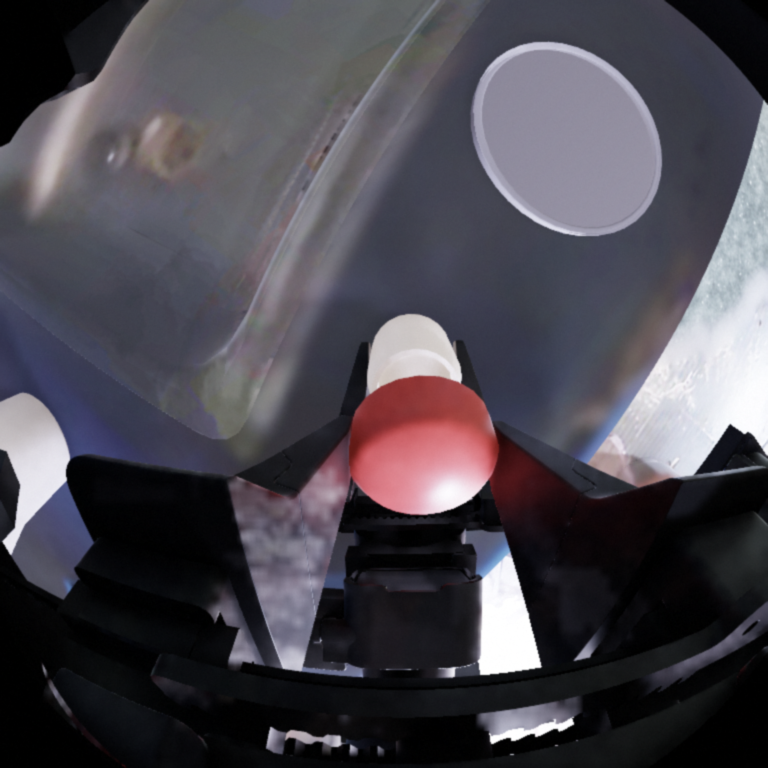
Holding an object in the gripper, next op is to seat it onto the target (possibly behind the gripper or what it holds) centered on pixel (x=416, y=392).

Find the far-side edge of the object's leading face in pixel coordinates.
(426, 480)
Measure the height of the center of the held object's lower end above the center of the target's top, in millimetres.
34 mm
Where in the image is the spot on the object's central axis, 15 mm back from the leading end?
(424, 471)
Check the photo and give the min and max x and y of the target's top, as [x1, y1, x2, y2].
[372, 349, 459, 431]
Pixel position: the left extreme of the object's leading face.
(351, 440)
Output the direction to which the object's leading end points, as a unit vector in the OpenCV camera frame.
[0.02, -0.56, 0.83]
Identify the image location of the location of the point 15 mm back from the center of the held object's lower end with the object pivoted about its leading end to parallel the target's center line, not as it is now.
(424, 460)
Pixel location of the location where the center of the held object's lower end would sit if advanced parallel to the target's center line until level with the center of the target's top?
(416, 392)
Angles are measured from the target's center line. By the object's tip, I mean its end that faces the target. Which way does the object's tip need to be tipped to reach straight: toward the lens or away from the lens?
Away from the lens, by 14°.
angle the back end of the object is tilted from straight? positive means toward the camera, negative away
-14°
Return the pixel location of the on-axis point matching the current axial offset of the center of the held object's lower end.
(420, 433)
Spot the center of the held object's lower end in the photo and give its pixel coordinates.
(421, 434)
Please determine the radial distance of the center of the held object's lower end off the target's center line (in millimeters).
0 mm
